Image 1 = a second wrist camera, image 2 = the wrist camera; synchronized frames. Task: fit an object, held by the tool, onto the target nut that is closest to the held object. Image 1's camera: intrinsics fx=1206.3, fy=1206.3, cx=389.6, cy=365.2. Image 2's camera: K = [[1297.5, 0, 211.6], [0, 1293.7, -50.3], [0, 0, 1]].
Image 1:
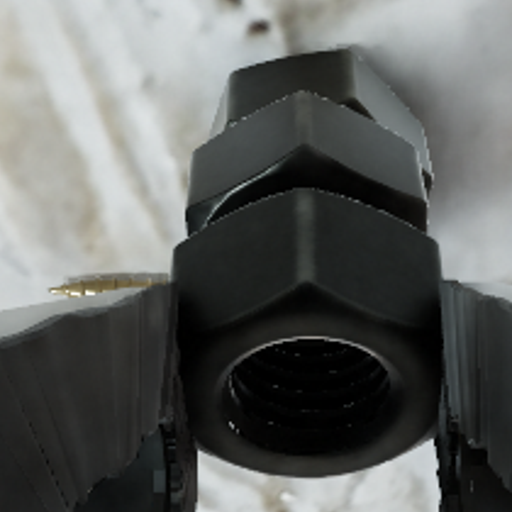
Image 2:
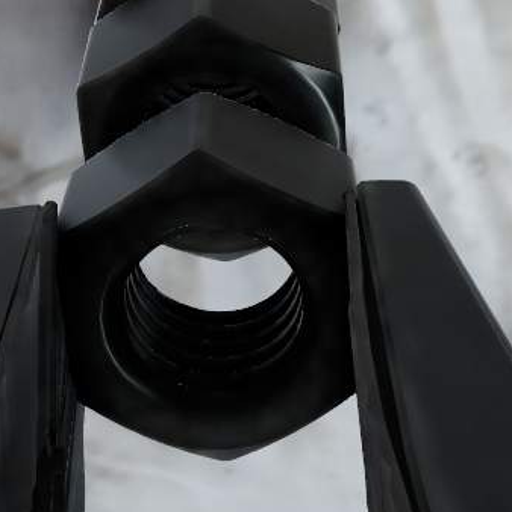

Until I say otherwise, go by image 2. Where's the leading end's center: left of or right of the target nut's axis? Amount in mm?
0.5 mm right
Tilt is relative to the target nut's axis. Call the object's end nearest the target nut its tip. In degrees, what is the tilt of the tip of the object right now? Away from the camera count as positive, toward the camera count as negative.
+9.8°
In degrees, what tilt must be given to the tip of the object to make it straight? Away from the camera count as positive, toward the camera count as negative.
-9.8°
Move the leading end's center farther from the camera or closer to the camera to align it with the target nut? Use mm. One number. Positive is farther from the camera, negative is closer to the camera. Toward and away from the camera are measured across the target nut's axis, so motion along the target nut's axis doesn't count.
-2.8
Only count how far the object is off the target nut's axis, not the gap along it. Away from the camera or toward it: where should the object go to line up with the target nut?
Toward it
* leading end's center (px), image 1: [308, 288]
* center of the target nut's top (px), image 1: [309, 271]
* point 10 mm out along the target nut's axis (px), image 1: [312, 342]
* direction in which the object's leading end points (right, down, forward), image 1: [-0.06, -0.76, 0.64]
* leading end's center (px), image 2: [216, 232]
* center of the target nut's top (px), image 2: [213, 153]
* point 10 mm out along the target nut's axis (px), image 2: [209, 234]
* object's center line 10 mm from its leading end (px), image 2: [213, 304]
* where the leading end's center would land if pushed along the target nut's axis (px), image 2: [219, 181]
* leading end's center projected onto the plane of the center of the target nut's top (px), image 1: [306, 245]
